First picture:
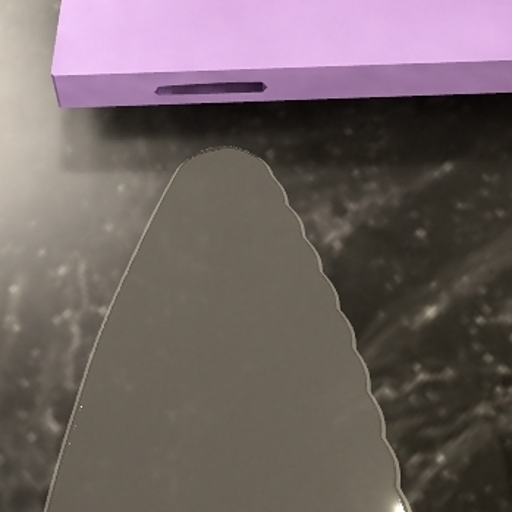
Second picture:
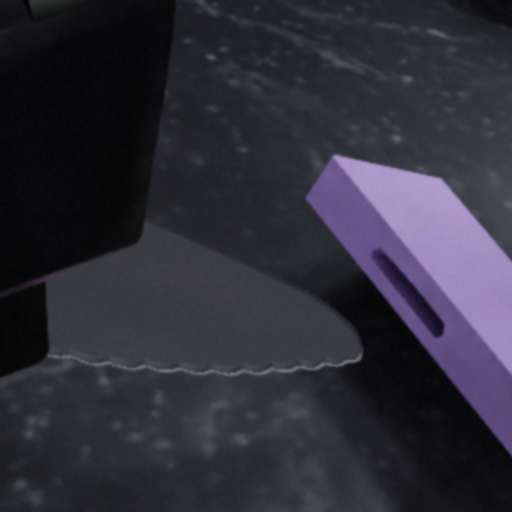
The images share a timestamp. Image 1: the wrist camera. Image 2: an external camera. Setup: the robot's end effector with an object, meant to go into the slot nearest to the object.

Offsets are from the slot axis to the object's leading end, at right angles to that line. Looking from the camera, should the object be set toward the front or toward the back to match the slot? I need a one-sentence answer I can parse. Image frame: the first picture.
It should be set toward the front.
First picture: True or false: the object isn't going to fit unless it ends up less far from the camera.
True
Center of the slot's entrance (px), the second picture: [408, 291]
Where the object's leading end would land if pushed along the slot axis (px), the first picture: [221, 115]
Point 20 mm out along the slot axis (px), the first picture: [211, 159]
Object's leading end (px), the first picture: [222, 145]
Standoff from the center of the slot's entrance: 8.7 mm
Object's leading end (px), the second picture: [355, 329]
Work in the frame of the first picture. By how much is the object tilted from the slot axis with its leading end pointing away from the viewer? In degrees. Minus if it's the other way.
0
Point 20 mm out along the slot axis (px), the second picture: [330, 277]
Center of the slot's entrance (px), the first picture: [210, 88]
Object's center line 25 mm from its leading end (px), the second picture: [253, 313]
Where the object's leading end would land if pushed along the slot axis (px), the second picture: [388, 335]
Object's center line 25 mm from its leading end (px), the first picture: [223, 240]
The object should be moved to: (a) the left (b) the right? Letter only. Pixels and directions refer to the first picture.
a
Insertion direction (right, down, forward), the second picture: [0.67, 0.14, 0.73]
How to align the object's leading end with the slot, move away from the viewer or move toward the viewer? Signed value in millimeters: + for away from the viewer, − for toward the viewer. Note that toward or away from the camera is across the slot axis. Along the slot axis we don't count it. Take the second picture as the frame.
-2.9
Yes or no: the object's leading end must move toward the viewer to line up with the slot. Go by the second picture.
Yes
